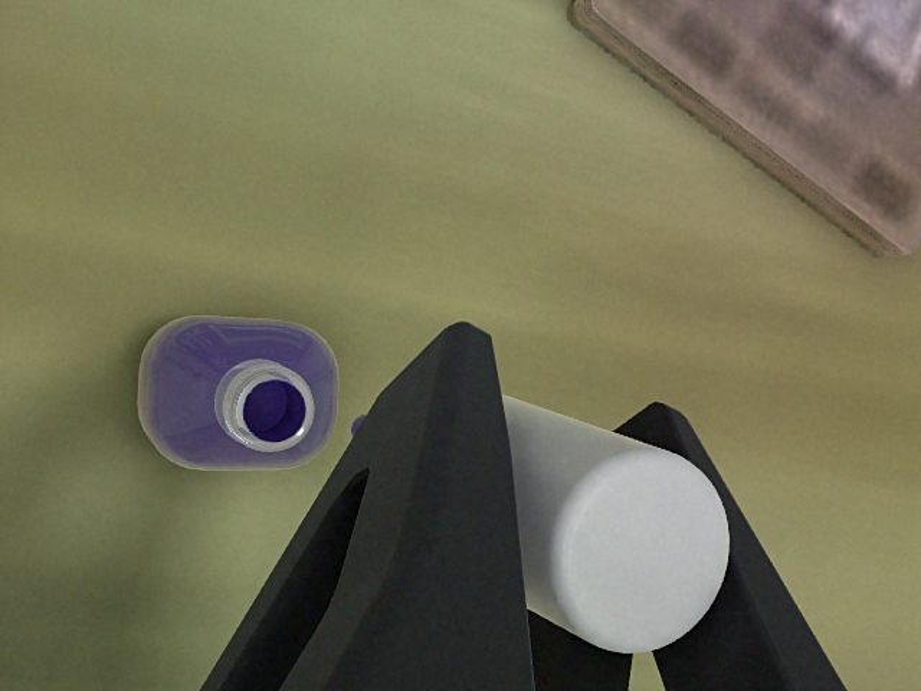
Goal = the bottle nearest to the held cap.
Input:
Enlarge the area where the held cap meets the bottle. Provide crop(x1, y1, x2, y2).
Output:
crop(160, 270, 400, 510)
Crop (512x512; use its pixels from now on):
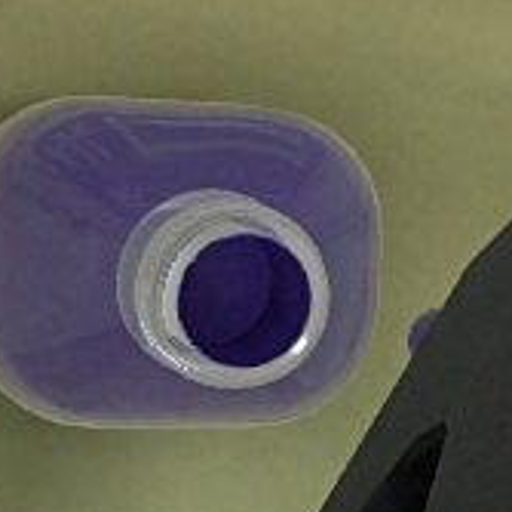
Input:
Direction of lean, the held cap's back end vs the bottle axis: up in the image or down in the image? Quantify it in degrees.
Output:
Hard to tell from this view: probably between 9 degrees up and 45 degrees down. I'd look again from closer, or from another side.
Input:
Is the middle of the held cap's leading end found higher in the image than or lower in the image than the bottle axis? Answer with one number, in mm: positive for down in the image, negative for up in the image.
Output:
-0.1
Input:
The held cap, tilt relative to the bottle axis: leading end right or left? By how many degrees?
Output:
Unclear from this view: probably between 9 degrees left and 45 degrees right. I'd look again from closer, or from another side.
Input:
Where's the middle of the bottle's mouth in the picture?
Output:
(245, 300)
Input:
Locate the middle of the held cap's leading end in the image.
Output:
(433, 337)
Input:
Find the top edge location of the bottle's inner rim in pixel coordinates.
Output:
(244, 234)
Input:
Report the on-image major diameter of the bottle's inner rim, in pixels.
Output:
134
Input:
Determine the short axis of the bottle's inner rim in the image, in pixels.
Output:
128
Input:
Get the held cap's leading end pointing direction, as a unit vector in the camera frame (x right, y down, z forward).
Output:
[-0.36, -0.05, 0.93]
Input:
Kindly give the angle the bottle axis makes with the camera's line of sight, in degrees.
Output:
13
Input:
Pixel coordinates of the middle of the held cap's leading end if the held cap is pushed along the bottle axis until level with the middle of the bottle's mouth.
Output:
(337, 294)
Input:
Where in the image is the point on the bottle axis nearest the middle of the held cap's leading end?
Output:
(327, 345)
